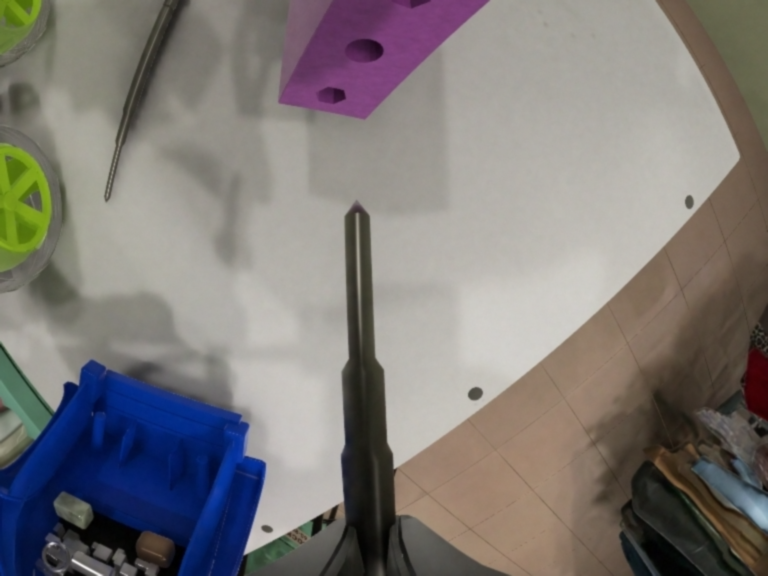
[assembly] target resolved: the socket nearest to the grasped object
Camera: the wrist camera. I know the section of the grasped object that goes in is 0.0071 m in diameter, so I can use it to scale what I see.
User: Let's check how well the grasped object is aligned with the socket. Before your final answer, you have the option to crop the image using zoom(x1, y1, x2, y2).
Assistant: zoom(150, 0, 570, 420)
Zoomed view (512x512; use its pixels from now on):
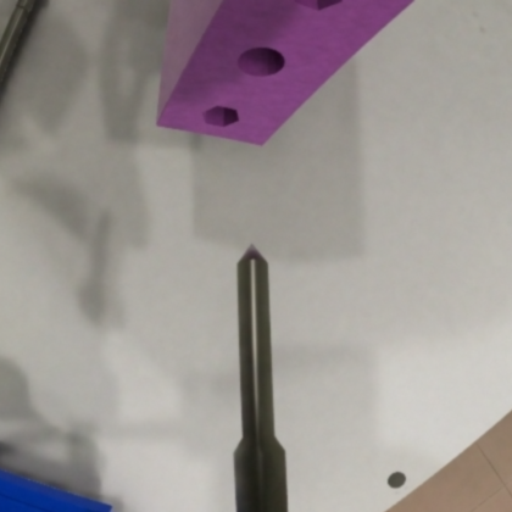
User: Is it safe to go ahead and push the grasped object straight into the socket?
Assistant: Not yet. Shift the grasped object 2 mm to the right and 5 mm away from the viewer. Then slide it straight in.
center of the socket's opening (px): x=261, y=62
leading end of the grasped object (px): x=251, y=243
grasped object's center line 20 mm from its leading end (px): x=256, y=383
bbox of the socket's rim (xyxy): [237, 47, 284, 76]
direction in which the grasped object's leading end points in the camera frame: [-0.04, -0.99, 0.10]
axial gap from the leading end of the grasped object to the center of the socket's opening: 38 mm
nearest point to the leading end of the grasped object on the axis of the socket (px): x=264, y=253
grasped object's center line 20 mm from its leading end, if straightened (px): x=254, y=383
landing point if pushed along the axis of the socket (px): x=250, y=45
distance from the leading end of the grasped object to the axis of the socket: 5 mm
